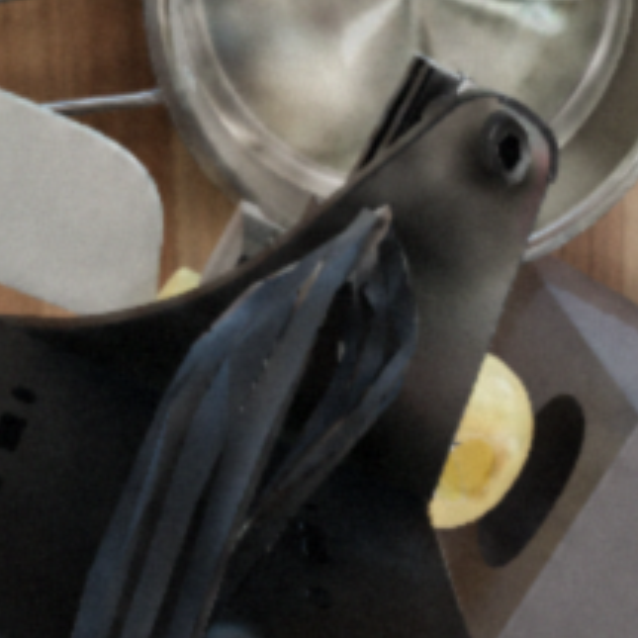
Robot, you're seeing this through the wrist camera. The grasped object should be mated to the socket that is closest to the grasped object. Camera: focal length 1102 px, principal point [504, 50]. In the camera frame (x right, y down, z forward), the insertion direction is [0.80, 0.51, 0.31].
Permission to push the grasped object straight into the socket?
No. Tilt the grasped object's back end 6° nearer to the camera, pivoting on its leading end. Move the grasped object 0.6 mm toward the bottom of the picture. Then slide it straight in.

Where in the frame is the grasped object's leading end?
[516, 467]

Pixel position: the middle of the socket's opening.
[529, 478]

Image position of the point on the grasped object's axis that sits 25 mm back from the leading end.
[370, 397]

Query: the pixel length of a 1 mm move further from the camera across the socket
3.3

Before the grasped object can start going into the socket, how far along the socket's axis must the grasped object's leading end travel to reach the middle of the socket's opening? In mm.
3.0 mm

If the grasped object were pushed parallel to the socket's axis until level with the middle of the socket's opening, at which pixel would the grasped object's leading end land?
[532, 475]
